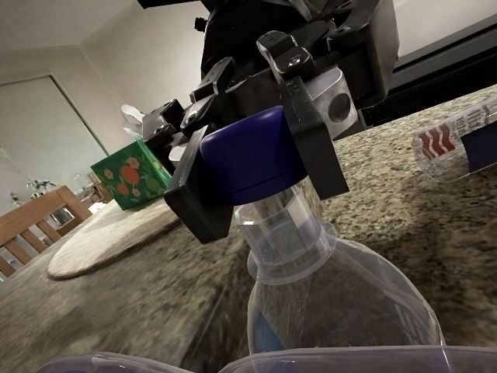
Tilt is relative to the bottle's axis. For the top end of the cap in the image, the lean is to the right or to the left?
right
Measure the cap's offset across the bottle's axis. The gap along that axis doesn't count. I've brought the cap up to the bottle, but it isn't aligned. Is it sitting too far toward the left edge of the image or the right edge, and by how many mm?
The right edge, 3.0 mm
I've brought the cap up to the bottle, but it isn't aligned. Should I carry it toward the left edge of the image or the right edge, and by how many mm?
The left edge, 3.0 mm
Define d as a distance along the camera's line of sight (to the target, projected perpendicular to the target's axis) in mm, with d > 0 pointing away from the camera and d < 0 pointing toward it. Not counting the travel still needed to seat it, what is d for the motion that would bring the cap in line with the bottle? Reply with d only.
1.5
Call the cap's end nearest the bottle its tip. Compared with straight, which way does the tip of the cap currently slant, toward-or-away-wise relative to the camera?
Toward the camera
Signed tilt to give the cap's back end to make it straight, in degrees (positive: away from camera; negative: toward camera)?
-8°
